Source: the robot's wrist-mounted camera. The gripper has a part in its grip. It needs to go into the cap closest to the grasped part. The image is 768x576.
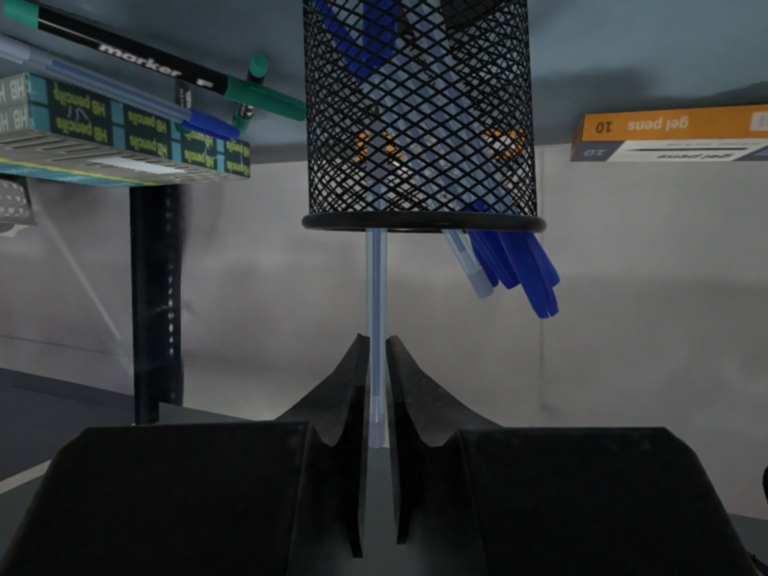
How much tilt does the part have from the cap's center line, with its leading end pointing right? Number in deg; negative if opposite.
-0.8
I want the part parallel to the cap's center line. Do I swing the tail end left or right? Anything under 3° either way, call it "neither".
neither
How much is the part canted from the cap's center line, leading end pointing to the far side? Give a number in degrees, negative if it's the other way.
-7.4
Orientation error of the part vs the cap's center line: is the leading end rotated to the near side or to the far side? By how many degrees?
7.4° to the near side
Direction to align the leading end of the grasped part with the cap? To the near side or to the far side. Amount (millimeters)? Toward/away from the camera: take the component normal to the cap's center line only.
3.8 mm to the far side
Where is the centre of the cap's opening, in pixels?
(376, 61)
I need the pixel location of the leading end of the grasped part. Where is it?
(376, 101)
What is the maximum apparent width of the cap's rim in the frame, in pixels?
23
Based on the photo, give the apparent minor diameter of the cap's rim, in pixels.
10
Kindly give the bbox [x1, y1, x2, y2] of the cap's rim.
[365, 56, 387, 66]
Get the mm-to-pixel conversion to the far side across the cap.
1.3
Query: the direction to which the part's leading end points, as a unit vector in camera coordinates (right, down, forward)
[0.01, -0.97, -0.25]
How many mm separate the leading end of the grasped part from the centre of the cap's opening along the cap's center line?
13.6 mm
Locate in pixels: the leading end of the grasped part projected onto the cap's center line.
(375, 105)
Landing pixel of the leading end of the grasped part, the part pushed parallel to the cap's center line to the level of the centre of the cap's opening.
(377, 56)
